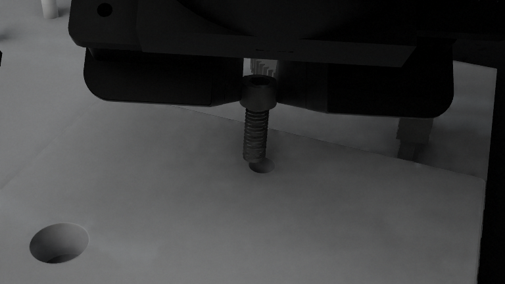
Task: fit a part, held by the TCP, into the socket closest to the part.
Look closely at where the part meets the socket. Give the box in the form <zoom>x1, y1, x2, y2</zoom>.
<zoom>170, 60, 330, 220</zoom>
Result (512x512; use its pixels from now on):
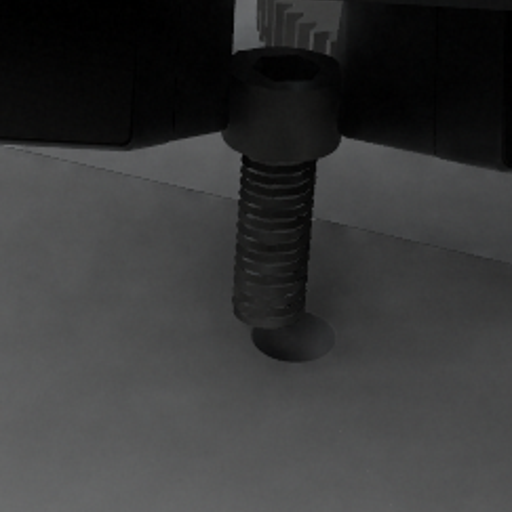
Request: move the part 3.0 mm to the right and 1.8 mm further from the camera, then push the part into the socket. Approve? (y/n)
No. Swing the part's top 8.7 degrees nearer to the camera, pivoting on its leading end. Then make that move, and push it straight in.
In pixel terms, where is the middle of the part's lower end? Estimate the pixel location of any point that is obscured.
[267, 310]
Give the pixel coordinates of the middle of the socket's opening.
[293, 335]
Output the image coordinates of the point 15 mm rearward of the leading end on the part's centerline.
[277, 184]
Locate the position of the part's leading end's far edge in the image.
[269, 293]
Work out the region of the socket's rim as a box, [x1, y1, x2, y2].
[252, 310, 334, 360]
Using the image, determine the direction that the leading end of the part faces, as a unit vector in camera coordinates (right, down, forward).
[-0.06, 0.89, 0.46]
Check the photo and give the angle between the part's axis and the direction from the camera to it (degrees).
61.6
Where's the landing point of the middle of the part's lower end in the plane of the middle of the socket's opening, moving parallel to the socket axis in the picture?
[266, 343]
